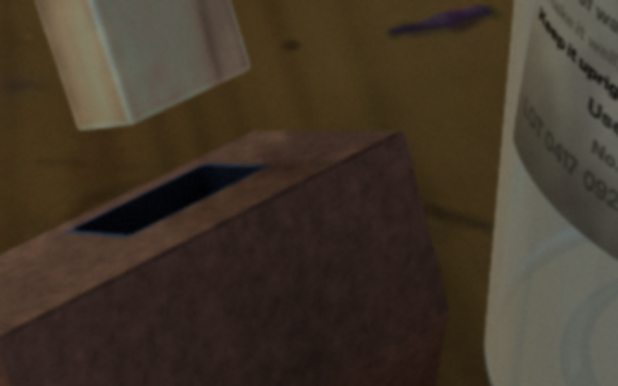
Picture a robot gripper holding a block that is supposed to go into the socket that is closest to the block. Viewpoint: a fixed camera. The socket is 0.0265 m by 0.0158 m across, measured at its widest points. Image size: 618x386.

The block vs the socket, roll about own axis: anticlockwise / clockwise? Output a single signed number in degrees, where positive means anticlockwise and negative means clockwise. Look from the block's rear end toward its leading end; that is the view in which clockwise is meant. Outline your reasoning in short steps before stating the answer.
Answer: Across its leading end, its midline runs from [103, 129] to [224, 73]
Matched to the socket, that would run from [101, 129] to [227, 73]
So it's rolled about 3° anticlockwise
Answer: 3

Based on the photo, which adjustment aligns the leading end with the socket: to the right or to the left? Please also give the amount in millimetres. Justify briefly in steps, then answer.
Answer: Leading end at [165, 100], socket at [167, 198]
Gap along the axis ≈ 13.9 mm
Pushed straight in, it lands at [191, 186]
Its miss has a component of 26.0 px to the right
Scale that way ≈ 6.56 px/mm
Offset = 26.0 / 6.56 = 4.0 mm
Answer: 4.0 mm left

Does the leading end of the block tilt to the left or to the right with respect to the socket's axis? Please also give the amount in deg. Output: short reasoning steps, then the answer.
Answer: Leading end at [165, 100]
10 mm back along its center line: [145, 37]
If it were straight, that would be at [146, 37]
The difference has a component of 1.3 px to the left
At about 6.71 px/mm, that's 1.3 / 6.71 = 0.2 mm
Its rear end leans asin(0.2 / 10) = 1° that way, so its leading end points to the right
Answer: 1° right

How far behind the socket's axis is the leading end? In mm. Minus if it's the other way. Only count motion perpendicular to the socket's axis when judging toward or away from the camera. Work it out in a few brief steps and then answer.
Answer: Leading end at [165, 100], socket at [167, 198]
Gap along the axis ≈ 13.9 mm
Pushed straight in, it lands at [191, 186]
Its miss has a component of 4.8 px away from the viewer
Scale that way ≈ 1.59 px/mm
Offset = 4.8 / 1.59 = 3.0 mm
Answer: 3.0
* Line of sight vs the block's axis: 81°
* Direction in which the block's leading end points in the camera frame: [0.32, 0.91, 0.27]
